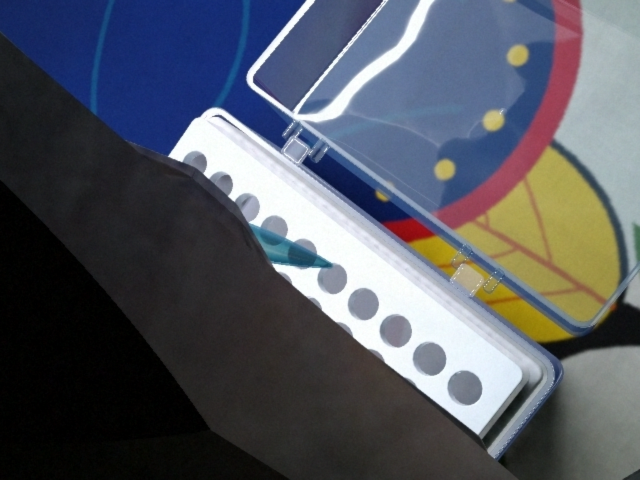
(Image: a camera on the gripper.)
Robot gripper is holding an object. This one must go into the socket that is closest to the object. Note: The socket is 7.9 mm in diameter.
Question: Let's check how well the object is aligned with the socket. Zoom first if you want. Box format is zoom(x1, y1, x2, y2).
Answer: zoom(280, 200, 390, 310)
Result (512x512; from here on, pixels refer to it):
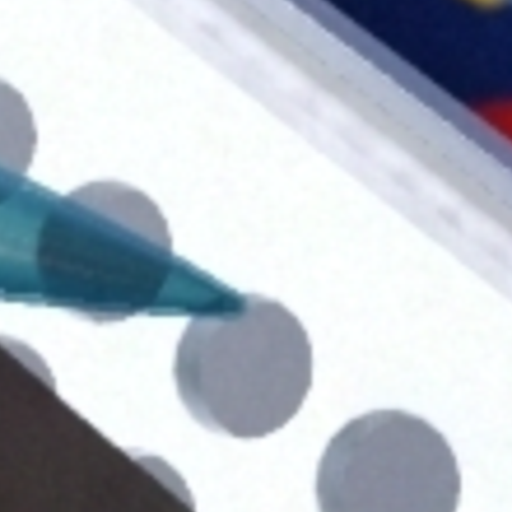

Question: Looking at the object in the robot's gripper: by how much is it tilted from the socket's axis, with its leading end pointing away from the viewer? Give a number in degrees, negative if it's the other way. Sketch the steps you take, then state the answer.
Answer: Leading end at (235, 305)
20 mm back along its center line: (86, 261)
If it were straight, that would be at (85, 259)
The difference has a component of 2.3 px toward the viewer
At about 18.96 px/mm, that's 2.3 / 18.96 = 0.1 mm
Its tail end leans asin(0.1 / 20) = 0° that way
Answer: 0

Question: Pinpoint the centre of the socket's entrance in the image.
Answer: (243, 367)

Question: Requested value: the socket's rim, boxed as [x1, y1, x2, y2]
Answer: [175, 294, 311, 439]

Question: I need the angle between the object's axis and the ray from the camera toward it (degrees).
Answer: 22°

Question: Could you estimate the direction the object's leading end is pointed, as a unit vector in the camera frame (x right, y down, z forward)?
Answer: [0.37, 0.13, 0.92]

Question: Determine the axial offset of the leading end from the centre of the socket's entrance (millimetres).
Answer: 2.3 mm

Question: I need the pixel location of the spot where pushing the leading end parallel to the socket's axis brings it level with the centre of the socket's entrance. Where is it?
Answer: (250, 309)
